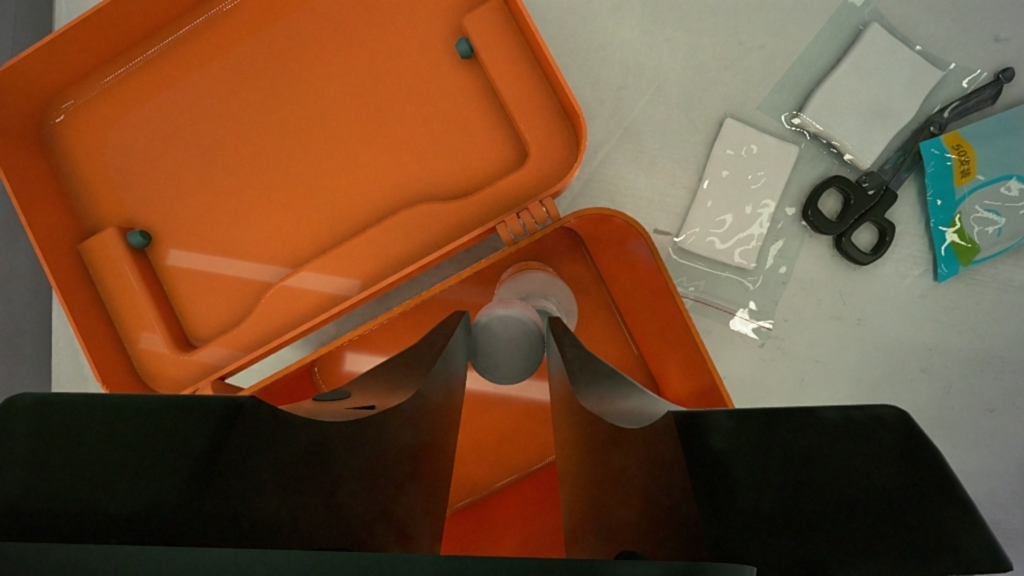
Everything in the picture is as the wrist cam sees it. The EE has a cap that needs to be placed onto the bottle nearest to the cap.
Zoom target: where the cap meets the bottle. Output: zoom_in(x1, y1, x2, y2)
zoom_in(380, 220, 590, 430)
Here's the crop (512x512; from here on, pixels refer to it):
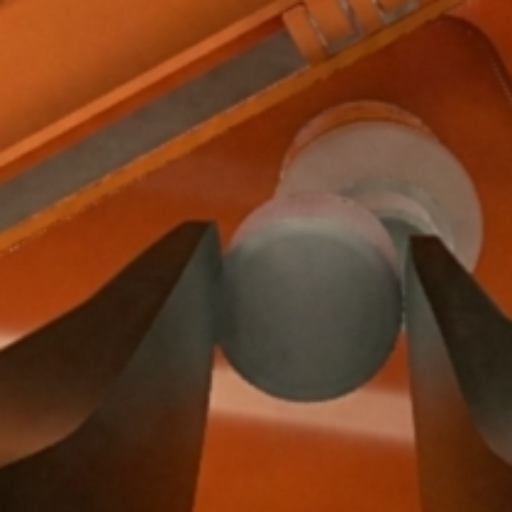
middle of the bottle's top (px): (385, 272)
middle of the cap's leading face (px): (311, 278)
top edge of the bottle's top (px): (386, 207)
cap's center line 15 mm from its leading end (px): (307, 303)
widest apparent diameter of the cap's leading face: 177 px
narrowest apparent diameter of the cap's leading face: 171 px
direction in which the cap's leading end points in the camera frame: [0.03, -0.13, 0.99]
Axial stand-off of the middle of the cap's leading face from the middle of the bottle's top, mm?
Unclear when looking along the axis: roughly 13 to 32 mm. A look from the side would settle it.
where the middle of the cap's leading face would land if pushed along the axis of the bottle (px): (313, 251)
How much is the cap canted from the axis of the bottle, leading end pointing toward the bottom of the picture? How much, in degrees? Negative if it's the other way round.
0
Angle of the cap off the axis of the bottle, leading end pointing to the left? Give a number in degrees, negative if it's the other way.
-1
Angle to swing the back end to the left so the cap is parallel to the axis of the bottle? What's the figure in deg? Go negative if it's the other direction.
-1
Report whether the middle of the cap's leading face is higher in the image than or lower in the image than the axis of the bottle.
higher
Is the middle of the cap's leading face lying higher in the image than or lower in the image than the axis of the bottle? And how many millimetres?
4 mm higher
